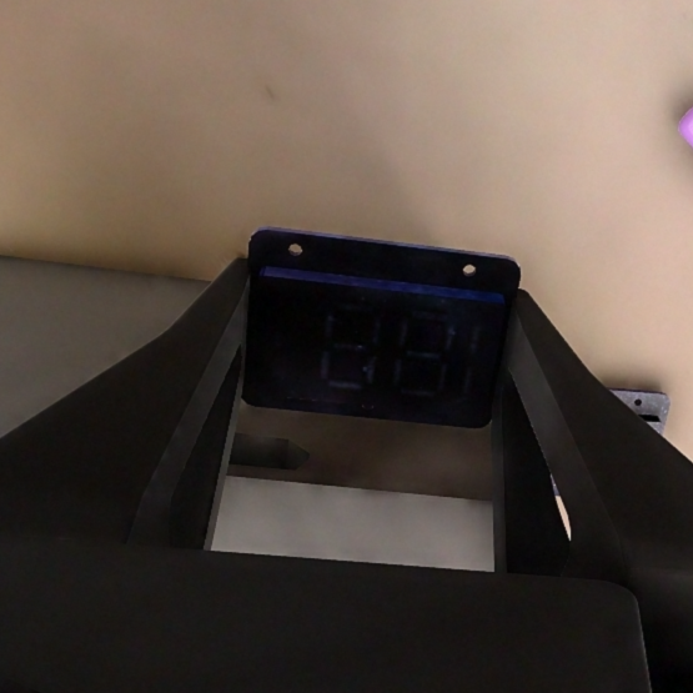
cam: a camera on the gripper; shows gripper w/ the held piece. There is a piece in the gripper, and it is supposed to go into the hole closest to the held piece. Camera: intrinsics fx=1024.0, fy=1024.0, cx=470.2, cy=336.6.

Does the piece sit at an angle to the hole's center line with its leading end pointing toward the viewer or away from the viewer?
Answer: Away

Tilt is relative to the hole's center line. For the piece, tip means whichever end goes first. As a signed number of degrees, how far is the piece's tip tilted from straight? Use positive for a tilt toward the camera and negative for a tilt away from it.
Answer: -2.9°

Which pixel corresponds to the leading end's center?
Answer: (366, 415)

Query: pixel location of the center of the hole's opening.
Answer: (179, 441)

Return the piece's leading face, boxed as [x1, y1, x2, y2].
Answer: [240, 401, 488, 429]

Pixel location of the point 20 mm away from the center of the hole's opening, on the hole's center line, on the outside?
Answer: (185, 339)

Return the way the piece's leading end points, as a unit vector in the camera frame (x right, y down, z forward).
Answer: [-0.16, 0.87, 0.46]

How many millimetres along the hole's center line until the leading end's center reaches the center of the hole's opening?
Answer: 10.2 mm

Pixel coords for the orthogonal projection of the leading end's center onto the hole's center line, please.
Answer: (182, 390)

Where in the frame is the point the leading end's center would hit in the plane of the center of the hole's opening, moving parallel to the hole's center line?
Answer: (359, 465)
